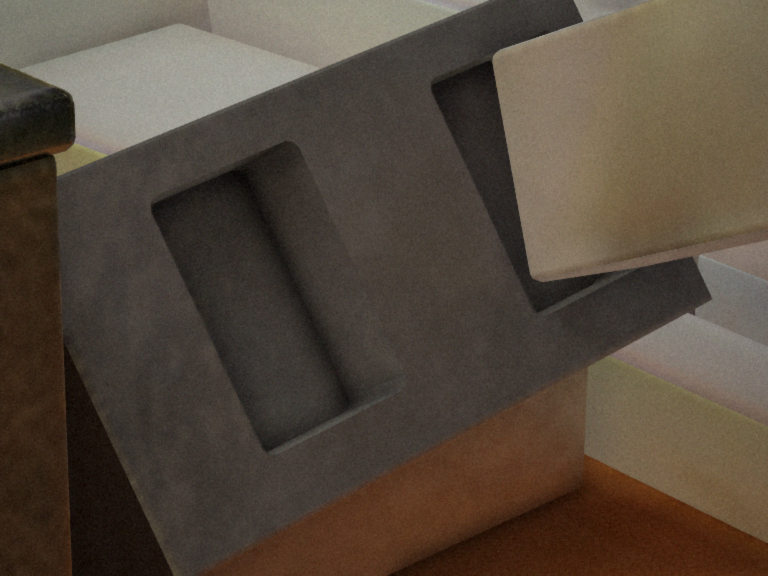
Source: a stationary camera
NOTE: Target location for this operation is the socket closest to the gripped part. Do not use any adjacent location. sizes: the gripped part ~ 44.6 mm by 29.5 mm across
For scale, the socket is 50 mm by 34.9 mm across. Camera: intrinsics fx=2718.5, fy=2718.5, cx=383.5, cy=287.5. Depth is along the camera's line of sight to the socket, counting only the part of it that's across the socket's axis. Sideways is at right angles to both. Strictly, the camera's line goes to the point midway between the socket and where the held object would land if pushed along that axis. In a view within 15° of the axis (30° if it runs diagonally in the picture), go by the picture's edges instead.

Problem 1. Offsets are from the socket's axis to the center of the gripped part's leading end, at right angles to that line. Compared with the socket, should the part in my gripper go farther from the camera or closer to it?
It should go closer to the camera.
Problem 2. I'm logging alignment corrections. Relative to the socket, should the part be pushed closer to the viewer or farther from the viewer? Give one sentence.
It should be pushed closer to the viewer.
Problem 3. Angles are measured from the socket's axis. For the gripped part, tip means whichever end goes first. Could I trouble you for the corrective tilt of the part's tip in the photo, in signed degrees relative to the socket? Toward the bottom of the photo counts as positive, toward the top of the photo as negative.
+6°
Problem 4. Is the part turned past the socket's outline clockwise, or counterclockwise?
clockwise
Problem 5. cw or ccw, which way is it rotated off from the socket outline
cw
